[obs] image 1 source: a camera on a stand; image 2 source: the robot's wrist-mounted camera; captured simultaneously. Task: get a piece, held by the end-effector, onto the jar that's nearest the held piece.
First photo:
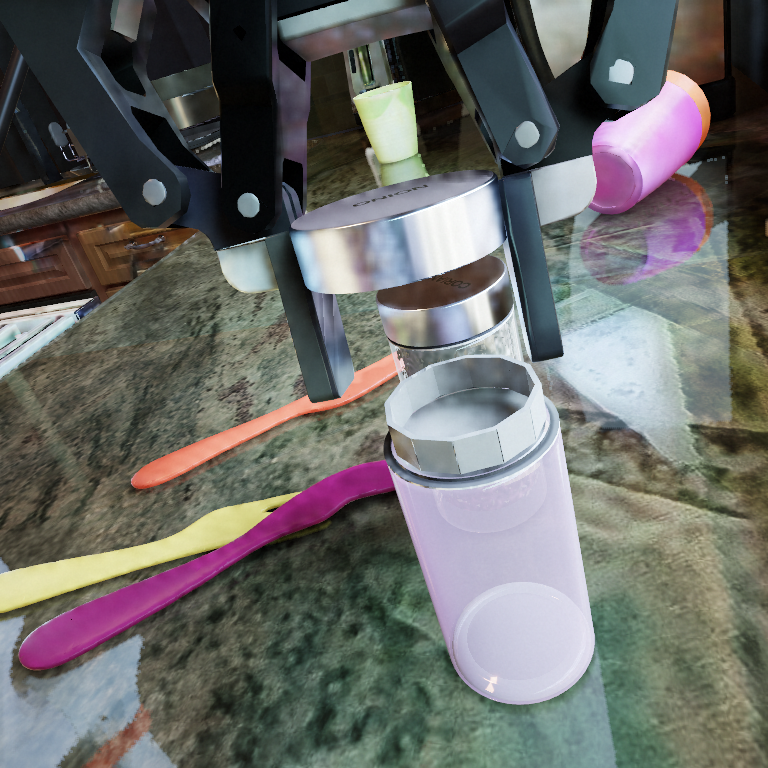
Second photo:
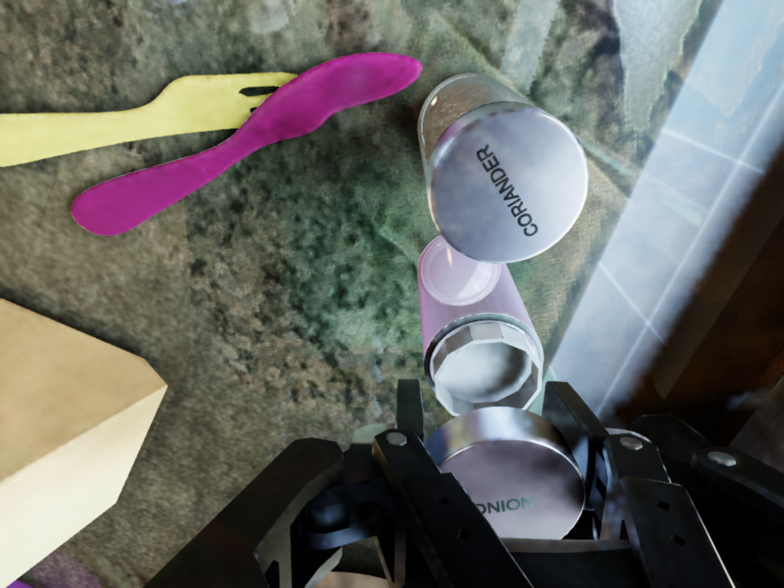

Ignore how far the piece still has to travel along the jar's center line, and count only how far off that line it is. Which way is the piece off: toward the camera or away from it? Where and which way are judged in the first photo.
Toward the camera, 0.8 mm.

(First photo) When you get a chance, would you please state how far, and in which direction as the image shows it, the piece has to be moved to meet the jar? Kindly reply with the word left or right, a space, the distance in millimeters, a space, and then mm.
right 4.4 mm

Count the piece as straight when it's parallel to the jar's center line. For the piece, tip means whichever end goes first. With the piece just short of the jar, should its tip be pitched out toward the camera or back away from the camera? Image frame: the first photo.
Back away from the camera

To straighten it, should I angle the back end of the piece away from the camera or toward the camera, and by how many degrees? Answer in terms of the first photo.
Toward the camera, 6 degrees
